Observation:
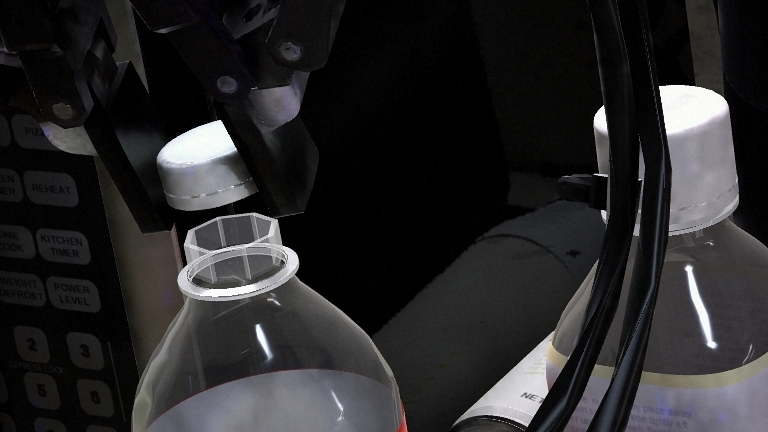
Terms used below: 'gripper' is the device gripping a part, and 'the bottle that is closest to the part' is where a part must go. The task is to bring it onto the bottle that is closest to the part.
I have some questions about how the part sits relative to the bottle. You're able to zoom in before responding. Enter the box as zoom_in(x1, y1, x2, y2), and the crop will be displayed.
zoom_in(150, 90, 350, 290)
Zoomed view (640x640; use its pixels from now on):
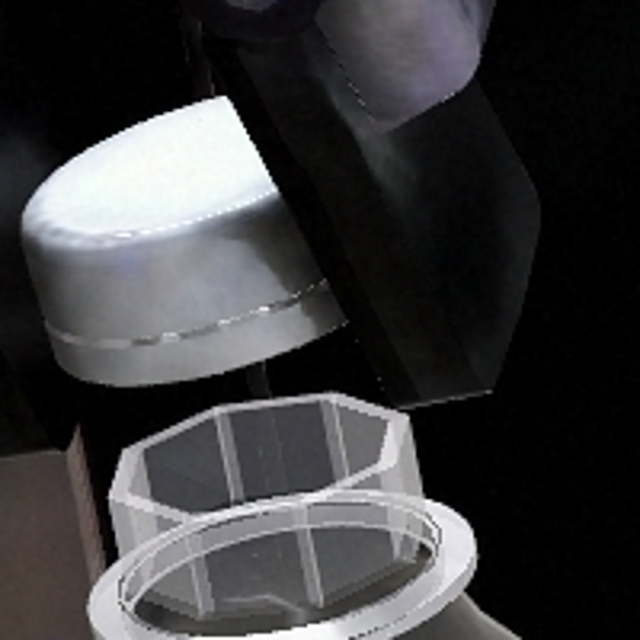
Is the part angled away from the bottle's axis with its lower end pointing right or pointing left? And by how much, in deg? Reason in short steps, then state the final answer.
Lower end at (241, 301)
10 mm back along its center line: (199, 179)
If it were straight, that would be at (217, 176)
The difference has a component of 18.0 px left
At about 13.73 px/mm, that's 18.0 / 13.73 = 1.3 mm
Its top leans asin(1.3 / 10) = 7° that way, so its lower end points right
Answer: 7° right
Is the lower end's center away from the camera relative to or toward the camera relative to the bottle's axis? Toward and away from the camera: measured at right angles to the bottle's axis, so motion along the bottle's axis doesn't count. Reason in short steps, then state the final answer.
Lower end at (241, 301), bottle at (257, 454)
Gap along the axis ≈ 10.5 mm
Pushed straight on, it lands at (266, 431)
Its miss has a component of 21.4 px away from the camera
Scale that way ≈ 5.26 px/mm
Offset = 21.4 / 5.26 = 4.1 mm
Answer: away
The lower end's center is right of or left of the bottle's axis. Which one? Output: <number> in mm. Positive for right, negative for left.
1.0
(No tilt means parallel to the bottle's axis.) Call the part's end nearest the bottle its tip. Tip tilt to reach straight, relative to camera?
2° away from the camera.
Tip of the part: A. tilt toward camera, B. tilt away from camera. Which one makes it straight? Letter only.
B
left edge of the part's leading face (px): (57, 361)
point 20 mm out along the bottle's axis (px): (209, 205)
